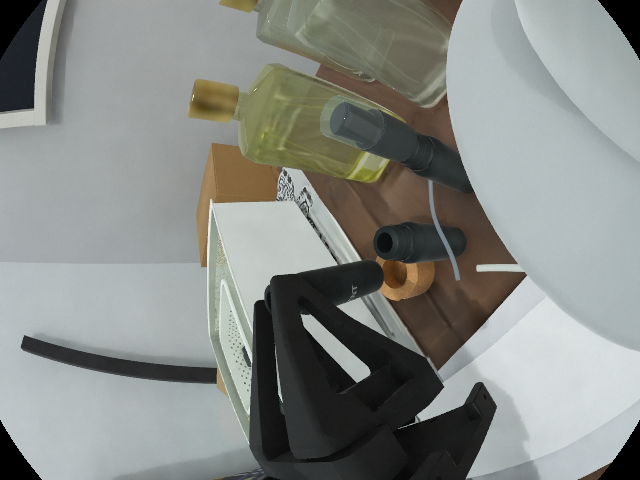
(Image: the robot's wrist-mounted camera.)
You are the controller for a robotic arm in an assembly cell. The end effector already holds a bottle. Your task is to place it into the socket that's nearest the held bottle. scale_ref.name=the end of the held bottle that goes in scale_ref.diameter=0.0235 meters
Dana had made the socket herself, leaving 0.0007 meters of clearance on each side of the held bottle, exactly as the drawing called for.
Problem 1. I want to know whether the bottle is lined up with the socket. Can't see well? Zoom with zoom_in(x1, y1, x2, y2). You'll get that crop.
zoom_in(260, 190, 440, 370)
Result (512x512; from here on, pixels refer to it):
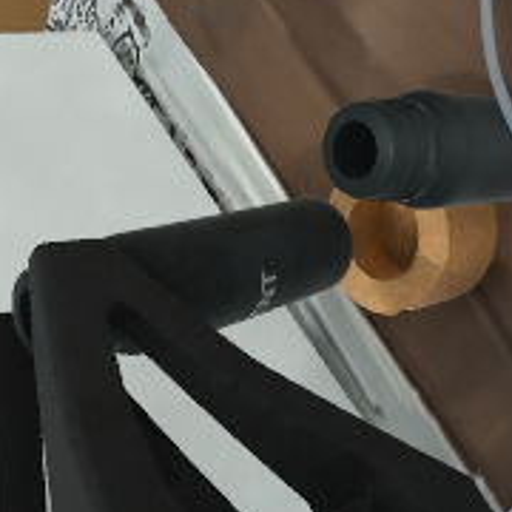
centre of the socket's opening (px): (381, 234)
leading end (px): (317, 242)
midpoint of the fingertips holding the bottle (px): (39, 281)
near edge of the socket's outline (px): (418, 229)
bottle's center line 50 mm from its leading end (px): (167, 284)
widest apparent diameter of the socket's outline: 93 px
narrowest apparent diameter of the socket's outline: 72 px
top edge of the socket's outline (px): (375, 188)
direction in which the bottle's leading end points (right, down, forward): [0.74, -0.06, 0.67]
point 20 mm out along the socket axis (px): (331, 241)
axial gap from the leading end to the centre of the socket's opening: 23.4 mm
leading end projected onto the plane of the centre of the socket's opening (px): (376, 235)
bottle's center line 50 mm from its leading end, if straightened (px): (147, 262)
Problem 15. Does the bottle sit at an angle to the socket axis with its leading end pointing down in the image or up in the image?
up
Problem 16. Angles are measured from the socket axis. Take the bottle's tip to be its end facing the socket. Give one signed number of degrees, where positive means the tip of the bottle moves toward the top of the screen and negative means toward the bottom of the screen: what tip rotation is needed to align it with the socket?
-5
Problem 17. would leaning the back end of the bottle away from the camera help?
yes
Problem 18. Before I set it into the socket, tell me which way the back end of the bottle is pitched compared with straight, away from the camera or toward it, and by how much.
Toward the camera by 7°
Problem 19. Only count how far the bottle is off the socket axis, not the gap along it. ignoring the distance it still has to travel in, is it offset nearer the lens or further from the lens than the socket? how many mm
further from the lens, 1.9 mm
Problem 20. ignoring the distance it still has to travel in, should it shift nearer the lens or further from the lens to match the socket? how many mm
nearer the lens, 1.9 mm
